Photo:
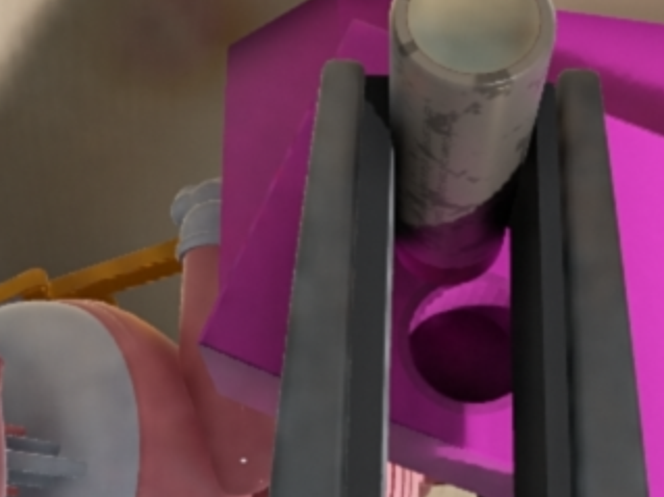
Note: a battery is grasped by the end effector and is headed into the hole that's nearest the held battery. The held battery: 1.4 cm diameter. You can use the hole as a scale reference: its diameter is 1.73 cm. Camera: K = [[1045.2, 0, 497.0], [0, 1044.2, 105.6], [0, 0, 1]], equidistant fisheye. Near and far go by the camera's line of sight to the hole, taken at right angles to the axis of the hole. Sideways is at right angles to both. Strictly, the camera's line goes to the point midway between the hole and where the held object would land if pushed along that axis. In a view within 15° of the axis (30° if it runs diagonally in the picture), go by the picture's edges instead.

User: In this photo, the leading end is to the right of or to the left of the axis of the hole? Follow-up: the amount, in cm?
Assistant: left, 0.84 cm
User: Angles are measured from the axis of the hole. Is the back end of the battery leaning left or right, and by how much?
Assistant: Left, 4°
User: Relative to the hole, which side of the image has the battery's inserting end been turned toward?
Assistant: Right
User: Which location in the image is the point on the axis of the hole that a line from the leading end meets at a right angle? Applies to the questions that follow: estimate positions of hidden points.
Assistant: [487, 315]
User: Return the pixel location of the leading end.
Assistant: [446, 237]
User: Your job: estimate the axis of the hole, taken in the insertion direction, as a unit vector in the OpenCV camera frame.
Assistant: [-0.16, 0.47, 0.87]
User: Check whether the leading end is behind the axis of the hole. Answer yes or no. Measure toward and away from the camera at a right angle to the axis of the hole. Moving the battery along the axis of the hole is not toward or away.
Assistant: yes
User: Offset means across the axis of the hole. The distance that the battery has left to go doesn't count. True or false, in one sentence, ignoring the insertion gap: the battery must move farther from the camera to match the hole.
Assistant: False, it must not move farther from the camera.
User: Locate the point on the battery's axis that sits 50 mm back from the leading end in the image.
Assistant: [473, 17]
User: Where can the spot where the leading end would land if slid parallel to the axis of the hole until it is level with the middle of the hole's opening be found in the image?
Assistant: [436, 268]
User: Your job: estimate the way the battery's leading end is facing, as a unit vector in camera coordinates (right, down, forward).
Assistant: [-0.09, 0.48, 0.87]
